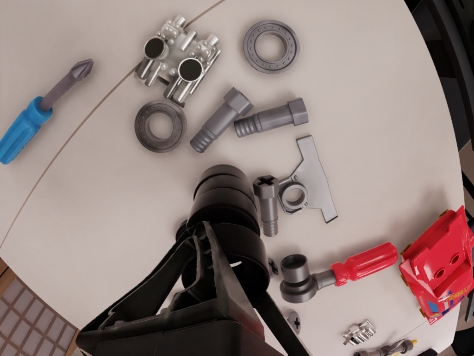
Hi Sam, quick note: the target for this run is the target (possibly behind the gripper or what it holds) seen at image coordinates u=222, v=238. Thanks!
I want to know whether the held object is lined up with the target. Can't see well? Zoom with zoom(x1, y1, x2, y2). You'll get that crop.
zoom(150, 170, 300, 320)
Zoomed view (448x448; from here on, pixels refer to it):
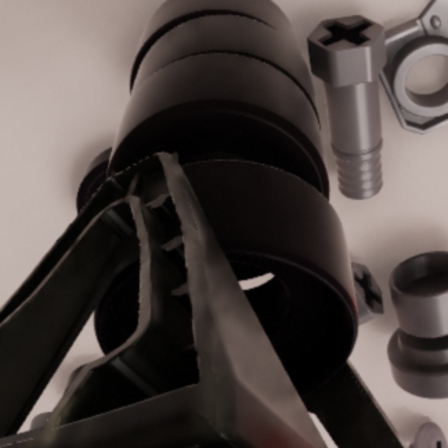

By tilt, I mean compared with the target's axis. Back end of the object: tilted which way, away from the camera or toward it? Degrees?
Away from the camera, 4.8°

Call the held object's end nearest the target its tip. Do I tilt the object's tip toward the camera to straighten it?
No.

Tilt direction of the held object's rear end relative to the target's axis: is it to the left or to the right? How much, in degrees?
0.5 deg left

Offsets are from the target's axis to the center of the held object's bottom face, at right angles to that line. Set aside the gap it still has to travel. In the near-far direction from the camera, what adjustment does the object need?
Move it nearer the camera.

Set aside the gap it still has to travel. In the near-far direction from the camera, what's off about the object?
It's too far from the camera.
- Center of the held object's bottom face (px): (227, 246)
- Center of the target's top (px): (217, 204)
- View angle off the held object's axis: 44.3 deg
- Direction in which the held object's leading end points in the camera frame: [-0.02, -0.45, 0.89]
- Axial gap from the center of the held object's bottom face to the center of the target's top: 7 mm
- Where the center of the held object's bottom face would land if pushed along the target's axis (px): (228, 223)
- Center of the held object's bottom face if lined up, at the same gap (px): (216, 227)
